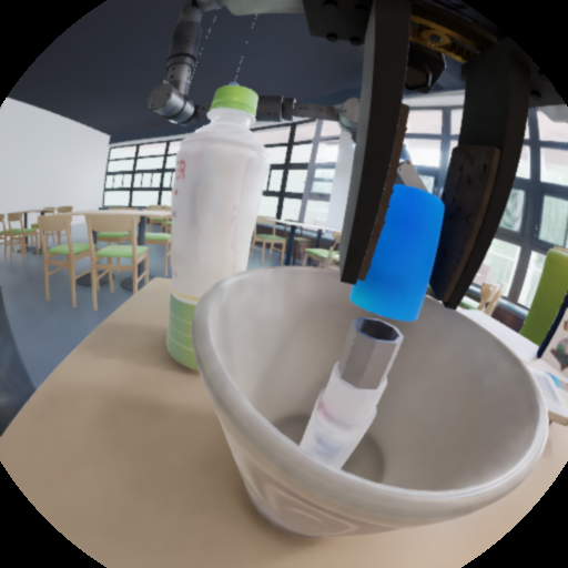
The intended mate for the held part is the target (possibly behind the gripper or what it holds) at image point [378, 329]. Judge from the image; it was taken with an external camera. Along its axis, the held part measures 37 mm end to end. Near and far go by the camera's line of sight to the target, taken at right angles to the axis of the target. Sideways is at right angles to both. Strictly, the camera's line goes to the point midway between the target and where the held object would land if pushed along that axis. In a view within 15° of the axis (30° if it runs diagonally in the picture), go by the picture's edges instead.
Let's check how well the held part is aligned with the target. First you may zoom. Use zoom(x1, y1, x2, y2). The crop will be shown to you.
zoom(270, 120, 540, 390)
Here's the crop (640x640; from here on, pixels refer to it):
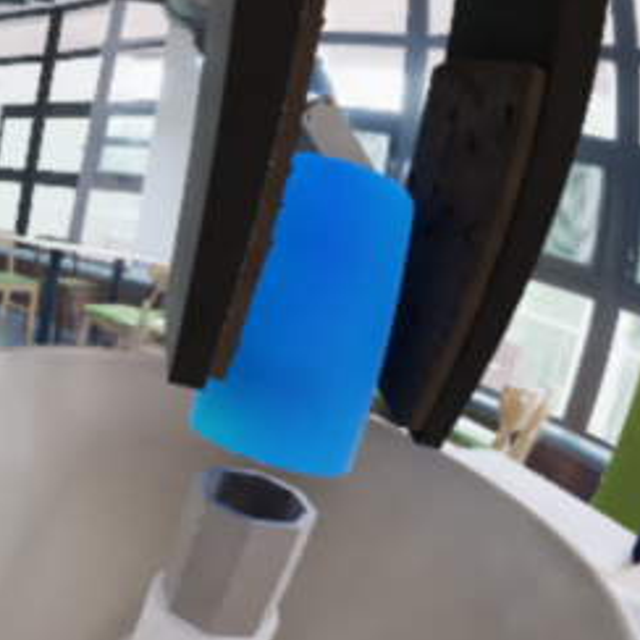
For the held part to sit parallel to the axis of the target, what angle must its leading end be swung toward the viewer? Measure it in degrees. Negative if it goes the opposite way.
-5
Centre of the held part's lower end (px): [269, 443]
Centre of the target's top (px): [256, 494]
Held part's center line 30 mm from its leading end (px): [322, 230]
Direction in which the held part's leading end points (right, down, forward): [-0.20, 0.96, 0.21]
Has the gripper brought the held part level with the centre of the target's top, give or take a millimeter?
No
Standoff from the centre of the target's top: 7.9 mm
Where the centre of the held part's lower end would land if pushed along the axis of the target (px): [253, 494]
